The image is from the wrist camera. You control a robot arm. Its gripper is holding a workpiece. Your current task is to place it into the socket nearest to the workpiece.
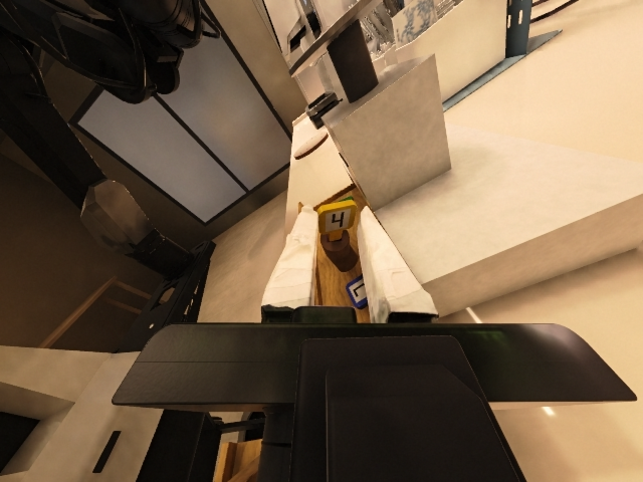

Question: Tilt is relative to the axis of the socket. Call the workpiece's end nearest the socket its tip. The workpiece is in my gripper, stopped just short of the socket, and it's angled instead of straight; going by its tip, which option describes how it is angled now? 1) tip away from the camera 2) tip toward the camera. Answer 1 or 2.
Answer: 2
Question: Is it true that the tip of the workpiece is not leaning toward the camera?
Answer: No
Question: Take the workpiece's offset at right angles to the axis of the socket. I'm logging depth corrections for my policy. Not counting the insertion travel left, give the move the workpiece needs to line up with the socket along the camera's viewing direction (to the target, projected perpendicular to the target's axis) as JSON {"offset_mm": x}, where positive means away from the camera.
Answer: {"offset_mm": 2.2}
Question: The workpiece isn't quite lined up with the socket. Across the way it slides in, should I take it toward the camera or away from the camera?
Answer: away
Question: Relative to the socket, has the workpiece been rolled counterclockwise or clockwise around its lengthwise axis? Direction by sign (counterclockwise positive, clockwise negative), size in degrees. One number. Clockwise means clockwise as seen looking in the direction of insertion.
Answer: 14.3
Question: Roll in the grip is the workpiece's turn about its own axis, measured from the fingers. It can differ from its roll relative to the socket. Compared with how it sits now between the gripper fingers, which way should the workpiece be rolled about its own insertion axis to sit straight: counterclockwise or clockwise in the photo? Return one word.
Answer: clockwise
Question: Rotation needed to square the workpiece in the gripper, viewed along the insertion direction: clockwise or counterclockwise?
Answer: Clockwise
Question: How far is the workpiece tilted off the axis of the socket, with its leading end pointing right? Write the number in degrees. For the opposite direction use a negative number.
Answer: -10.4
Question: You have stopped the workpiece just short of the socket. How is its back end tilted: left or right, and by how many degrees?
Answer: Right, 10.4°
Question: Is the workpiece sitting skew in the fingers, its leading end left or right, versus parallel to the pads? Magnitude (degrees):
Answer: right, 0.2°
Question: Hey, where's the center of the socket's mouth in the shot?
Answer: [334, 237]
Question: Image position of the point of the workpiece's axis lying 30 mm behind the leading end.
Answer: [336, 214]
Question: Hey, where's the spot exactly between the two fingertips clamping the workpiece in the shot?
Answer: [336, 211]
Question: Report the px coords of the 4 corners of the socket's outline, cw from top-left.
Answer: [327, 234], [341, 233], [341, 240], [327, 241]
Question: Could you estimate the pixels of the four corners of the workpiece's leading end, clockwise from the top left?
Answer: [328, 238], [338, 235], [340, 239], [329, 242]
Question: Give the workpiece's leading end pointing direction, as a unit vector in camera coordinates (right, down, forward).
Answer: [0.00, 0.55, 0.84]
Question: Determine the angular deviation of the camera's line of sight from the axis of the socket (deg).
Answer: 23.9°
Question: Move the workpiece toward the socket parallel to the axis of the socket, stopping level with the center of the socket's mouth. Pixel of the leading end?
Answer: [334, 240]
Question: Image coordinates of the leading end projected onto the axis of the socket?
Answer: [334, 236]
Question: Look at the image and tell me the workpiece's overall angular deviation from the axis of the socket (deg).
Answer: 13.7°
